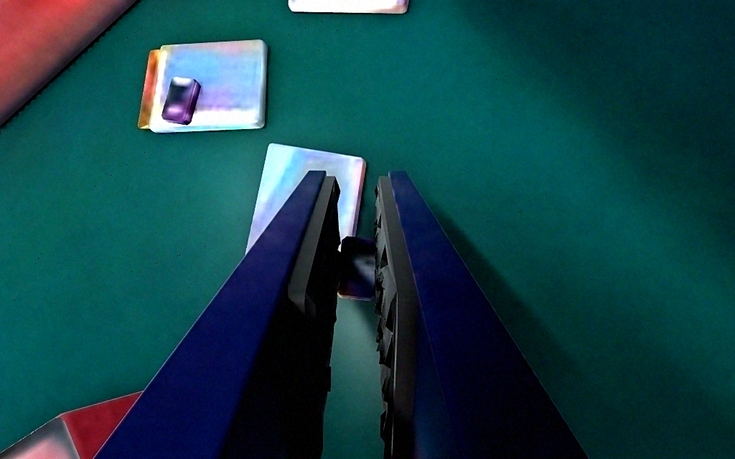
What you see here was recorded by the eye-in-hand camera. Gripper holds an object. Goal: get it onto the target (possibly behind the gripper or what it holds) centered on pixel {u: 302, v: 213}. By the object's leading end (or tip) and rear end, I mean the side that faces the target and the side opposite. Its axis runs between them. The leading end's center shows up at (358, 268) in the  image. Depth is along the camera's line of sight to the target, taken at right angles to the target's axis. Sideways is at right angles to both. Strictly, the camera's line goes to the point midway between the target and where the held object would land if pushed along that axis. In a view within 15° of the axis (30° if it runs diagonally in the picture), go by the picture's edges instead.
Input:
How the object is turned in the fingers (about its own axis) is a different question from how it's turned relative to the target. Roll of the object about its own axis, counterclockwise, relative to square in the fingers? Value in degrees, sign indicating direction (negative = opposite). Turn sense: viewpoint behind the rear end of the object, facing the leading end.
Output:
-6
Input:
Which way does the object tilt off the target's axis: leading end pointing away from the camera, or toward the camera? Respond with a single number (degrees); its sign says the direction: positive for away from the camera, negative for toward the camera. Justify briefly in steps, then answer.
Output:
Leading end at (358, 268)
10 mm back along its center line: (358, 263)
If it were straight, that would be at (349, 265)
The difference has a component of 6.7 px toward the camera
At about 4.81 px/mm, that's 6.7 / 4.81 = 1.4 mm
Its rear end leans asin(1.4 / 10) = 8° that way, so its leading end points away from the camera
Answer: 8
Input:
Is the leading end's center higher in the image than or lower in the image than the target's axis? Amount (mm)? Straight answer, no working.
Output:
Lower, 5.1 mm
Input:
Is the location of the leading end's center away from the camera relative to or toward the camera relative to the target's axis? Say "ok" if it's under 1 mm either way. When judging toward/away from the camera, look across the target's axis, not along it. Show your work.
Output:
Leading end at (358, 268), target at (302, 213)
Gap along the axis ≈ 15.0 mm
Pushed straight on, it lands at (369, 273)
Its miss has a component of 87.3 px toward the camera
Scale that way ≈ 3.61 px/mm
Offset = 87.3 / 3.61 = 24.2 mm
Answer: Toward
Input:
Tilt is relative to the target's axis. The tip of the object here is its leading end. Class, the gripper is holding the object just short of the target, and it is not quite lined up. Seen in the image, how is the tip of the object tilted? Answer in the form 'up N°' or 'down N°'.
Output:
down 7°
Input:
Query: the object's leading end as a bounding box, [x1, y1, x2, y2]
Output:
[336, 237, 380, 301]
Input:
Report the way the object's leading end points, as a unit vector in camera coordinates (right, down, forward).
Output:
[-0.01, 0.20, 0.98]
